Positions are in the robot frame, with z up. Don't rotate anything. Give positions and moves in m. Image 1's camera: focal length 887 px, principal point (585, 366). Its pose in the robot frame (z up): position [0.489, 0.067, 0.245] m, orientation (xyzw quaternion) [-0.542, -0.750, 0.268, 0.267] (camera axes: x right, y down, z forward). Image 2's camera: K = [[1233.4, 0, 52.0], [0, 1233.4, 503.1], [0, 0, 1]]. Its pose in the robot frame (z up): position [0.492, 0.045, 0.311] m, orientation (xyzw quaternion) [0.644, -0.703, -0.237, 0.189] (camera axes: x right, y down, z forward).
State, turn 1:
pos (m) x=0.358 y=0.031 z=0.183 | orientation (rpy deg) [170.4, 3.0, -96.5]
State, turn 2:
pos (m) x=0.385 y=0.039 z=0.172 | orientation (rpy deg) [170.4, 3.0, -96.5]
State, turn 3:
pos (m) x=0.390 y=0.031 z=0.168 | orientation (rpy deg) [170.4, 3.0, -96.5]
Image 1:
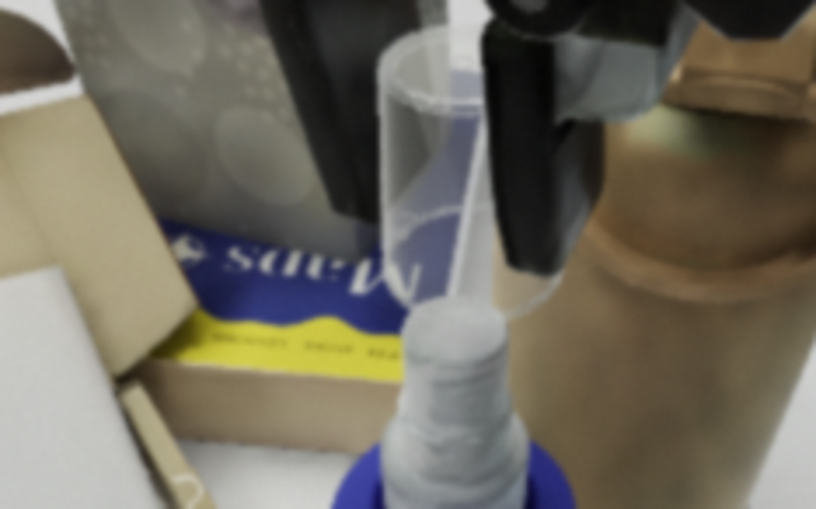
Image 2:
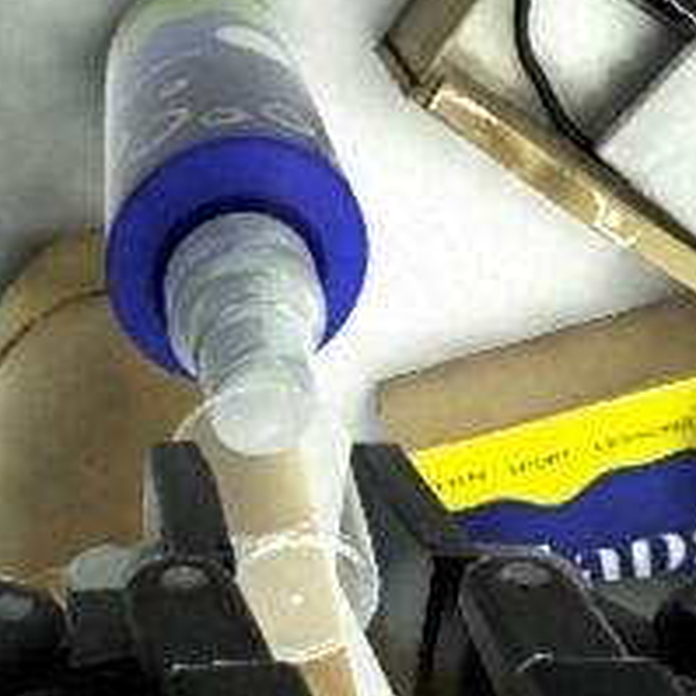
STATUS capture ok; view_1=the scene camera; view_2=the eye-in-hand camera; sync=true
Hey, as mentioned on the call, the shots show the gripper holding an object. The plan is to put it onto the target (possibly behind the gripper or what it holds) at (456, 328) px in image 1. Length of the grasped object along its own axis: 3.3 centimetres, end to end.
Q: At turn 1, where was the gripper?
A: x=0.358 y=0.031 z=0.183
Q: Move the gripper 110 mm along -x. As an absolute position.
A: x=0.280 y=0.031 z=0.168
